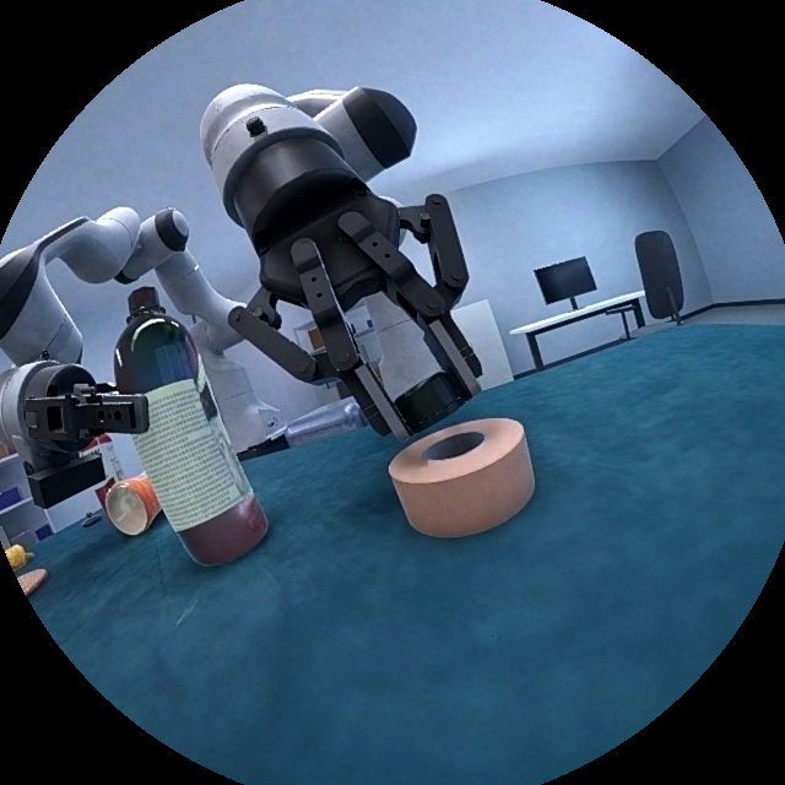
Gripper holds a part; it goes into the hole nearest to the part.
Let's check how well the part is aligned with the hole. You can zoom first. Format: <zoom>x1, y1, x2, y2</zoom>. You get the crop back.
<zoom>380, 360, 530, 510</zoom>
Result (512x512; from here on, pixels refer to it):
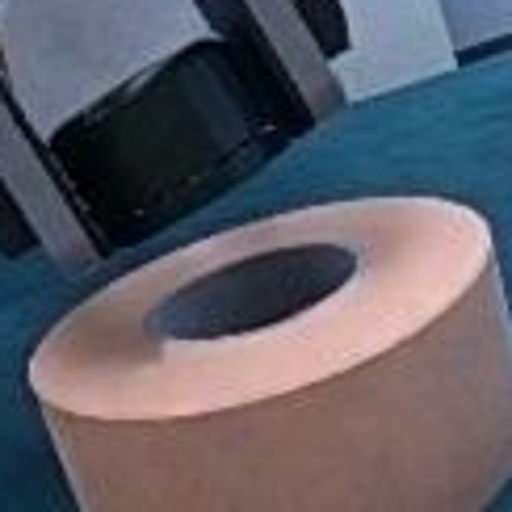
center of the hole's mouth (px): [254, 289]
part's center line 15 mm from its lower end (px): [146, 106]
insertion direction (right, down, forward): [0.34, 0.94, 0.10]
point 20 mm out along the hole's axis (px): [213, 162]

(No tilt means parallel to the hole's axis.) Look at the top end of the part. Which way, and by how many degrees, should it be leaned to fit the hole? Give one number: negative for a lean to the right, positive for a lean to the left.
-13°

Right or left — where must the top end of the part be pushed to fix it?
It must be pushed to the right.

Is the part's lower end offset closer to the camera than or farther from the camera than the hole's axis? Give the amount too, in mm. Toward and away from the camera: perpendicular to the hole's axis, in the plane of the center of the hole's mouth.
closer, 1.5 mm
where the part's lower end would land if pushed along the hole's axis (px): [236, 299]
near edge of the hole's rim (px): [267, 326]
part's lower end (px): [202, 197]

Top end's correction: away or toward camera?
toward

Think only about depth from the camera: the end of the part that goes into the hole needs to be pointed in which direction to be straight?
Away from the camera
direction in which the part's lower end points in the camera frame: [0.52, 0.85, -0.08]
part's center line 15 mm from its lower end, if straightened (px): [168, 96]
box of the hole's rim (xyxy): [152, 244, 357, 340]
